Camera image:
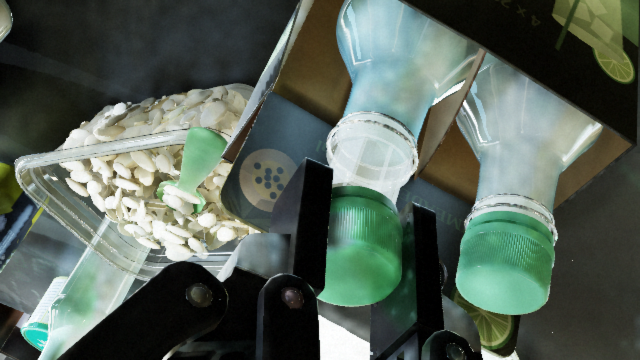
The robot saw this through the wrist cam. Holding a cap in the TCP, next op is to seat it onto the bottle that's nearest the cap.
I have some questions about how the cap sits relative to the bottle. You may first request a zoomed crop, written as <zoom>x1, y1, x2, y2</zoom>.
<zoom>250, 160, 420, 330</zoom>
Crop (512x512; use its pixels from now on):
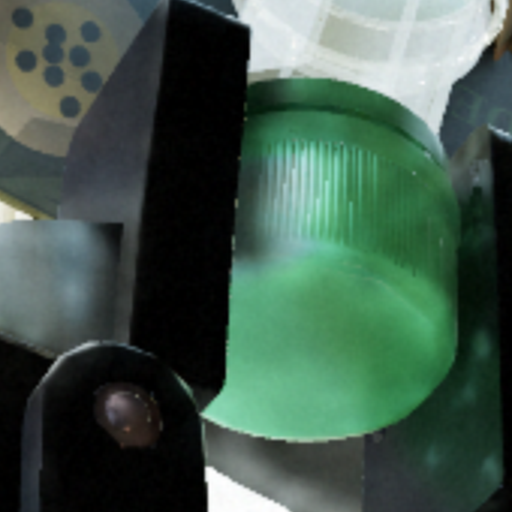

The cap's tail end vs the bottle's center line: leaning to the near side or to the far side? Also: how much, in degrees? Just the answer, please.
10 degrees to the near side

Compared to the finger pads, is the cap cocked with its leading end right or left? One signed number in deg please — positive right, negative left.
0

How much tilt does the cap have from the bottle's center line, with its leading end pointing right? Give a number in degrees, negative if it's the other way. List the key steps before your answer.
Leading end at (305, 178)
10 mm back along its center line: (302, 267)
If it were straight, that would be at (273, 273)
The difference has a component of 24.9 px right
At about 12.15 px/mm, that's 24.9 / 12.15 = 2.0 mm
Its tail end leans asin(2.0 / 10) = 12° that way, so its leading end points left
Answer: -12
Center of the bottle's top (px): (316, 130)
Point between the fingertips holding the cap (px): (309, 138)
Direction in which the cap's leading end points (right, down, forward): [0.06, -0.69, 0.72]
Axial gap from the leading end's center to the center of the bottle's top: 5.5 mm
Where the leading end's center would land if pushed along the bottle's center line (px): (322, 128)
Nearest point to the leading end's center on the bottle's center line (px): (299, 179)
